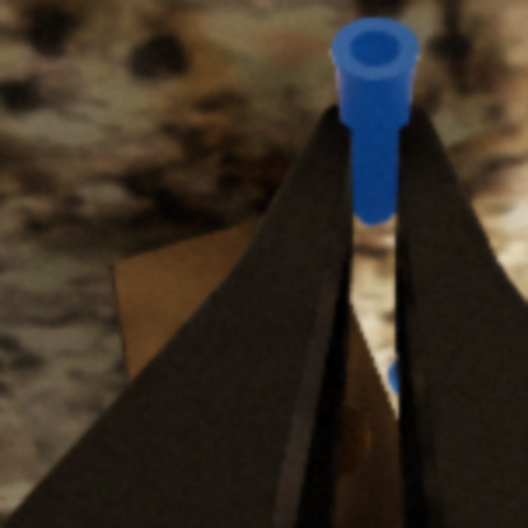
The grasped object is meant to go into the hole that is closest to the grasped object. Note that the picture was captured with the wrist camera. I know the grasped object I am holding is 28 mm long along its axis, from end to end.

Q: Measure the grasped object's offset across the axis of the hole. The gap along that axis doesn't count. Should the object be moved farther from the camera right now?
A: No
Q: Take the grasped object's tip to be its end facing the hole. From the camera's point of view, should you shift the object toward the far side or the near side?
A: The near side
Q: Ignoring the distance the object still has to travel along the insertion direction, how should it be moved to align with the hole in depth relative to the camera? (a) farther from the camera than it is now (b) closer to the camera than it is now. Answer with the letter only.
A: b
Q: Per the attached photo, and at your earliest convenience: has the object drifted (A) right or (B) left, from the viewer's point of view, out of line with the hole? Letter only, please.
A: A
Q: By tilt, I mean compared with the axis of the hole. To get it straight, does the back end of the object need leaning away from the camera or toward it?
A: Away from the camera
